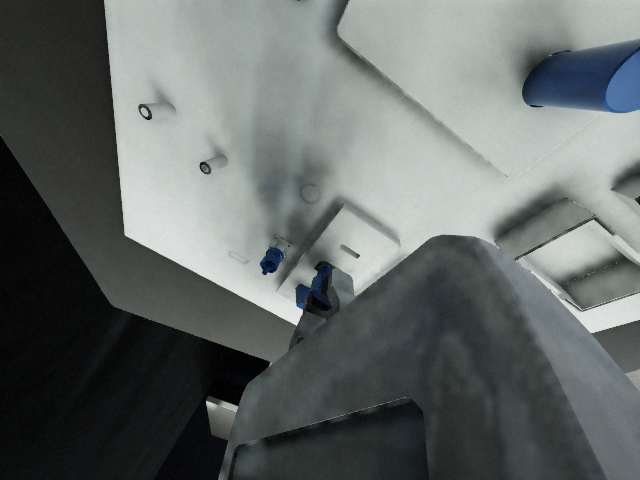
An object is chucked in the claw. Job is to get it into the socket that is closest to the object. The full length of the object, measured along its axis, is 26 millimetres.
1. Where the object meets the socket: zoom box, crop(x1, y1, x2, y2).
crop(260, 240, 360, 340)
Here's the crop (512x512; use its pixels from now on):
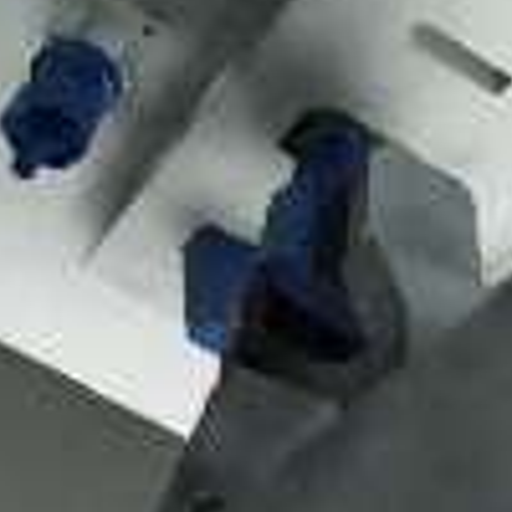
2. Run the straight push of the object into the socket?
Not yet. Swing the object's rear end 4° left, pivoting on its leading end. Then slide it straight in.
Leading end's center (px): (353, 166)
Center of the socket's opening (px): (355, 157)
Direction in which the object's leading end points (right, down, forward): [0.14, -0.58, 0.80]
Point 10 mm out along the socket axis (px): (344, 202)
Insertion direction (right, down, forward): [0.20, -0.58, 0.79]
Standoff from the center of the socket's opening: 2.2 mm
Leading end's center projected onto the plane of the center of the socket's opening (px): (355, 156)
